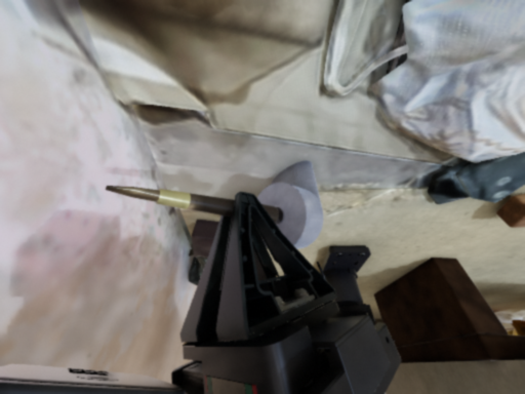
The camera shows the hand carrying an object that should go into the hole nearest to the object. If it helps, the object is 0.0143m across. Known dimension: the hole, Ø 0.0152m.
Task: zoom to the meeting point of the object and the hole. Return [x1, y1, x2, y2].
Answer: [200, 140, 310, 250]
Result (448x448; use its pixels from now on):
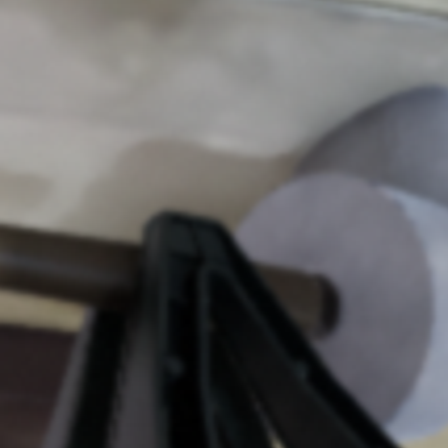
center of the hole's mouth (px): (310, 307)
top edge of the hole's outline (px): (314, 272)
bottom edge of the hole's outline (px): (307, 343)
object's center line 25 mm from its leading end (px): (201, 289)
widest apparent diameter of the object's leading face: 70 px
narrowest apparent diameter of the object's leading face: 50 px
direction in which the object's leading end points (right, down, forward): [0.74, 0.17, 0.65]
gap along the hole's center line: 10.9 mm
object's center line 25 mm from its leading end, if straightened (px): (211, 295)
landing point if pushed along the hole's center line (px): (331, 308)

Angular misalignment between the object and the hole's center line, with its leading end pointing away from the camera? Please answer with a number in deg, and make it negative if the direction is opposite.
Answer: -6.5

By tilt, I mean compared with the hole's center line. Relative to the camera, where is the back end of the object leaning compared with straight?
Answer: Away from the camera

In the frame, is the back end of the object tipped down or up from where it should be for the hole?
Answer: up

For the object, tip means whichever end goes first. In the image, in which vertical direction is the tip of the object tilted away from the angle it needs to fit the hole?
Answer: Down

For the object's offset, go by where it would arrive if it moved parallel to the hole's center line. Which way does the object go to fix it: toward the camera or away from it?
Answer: Away from the camera, 5.4 mm.

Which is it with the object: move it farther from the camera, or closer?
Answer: Move it farther from the camera, 5.4 mm.
